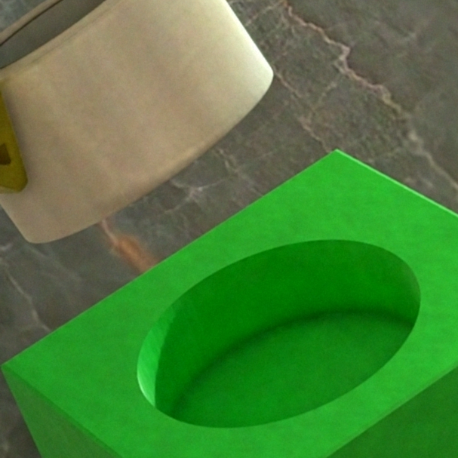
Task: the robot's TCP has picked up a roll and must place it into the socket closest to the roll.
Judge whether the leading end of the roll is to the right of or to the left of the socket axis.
Left
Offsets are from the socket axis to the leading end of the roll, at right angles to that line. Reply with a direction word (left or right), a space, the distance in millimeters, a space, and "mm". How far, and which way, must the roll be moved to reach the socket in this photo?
right 12.5 mm
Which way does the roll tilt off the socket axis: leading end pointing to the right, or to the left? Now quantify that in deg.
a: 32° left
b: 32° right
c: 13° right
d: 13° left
c
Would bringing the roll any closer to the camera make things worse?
No
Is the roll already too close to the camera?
No
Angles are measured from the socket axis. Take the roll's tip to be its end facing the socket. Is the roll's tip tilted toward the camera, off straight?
Yes.
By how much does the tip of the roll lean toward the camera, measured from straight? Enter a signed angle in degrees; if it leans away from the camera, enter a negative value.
17°
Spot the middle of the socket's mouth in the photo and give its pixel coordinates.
(278, 329)
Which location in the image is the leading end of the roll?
(149, 154)
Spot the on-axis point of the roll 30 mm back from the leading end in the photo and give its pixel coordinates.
(72, 43)
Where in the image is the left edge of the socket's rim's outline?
(139, 384)
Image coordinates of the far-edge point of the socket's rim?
(247, 256)
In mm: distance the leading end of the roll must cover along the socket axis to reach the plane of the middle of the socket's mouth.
45.1 mm
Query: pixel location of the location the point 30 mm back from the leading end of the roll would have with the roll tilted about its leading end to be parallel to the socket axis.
(104, 41)
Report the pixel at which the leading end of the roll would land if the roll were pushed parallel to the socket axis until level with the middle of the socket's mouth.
(212, 311)
